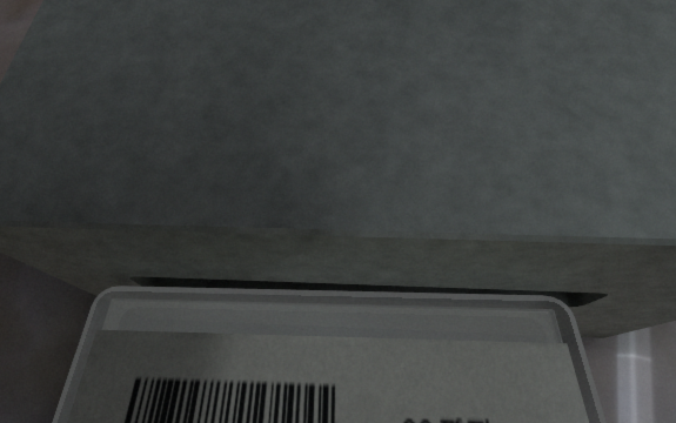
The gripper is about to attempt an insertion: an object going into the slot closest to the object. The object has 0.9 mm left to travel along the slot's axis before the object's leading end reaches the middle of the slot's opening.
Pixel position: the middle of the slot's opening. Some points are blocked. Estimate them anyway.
(358,292)
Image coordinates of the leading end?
(326,294)
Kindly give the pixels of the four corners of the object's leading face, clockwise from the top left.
(103,280), (566,292), (542,309), (126,297)
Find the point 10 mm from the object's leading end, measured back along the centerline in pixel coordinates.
(325,354)
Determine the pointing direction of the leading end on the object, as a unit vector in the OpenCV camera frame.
[0.04, -0.85, 0.52]
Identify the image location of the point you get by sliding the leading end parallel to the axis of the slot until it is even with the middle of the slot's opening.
(327,289)
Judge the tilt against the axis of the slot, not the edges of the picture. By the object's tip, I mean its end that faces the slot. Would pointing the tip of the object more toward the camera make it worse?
No
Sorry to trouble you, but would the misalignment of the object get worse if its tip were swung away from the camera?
Yes
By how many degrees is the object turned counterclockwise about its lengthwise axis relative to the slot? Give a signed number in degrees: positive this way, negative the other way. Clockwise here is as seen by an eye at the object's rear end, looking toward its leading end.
0
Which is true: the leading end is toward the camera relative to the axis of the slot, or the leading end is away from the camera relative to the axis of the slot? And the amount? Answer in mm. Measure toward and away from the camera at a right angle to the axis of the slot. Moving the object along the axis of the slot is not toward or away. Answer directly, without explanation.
0.8 mm toward
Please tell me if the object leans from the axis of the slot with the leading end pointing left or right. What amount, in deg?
1 degree left
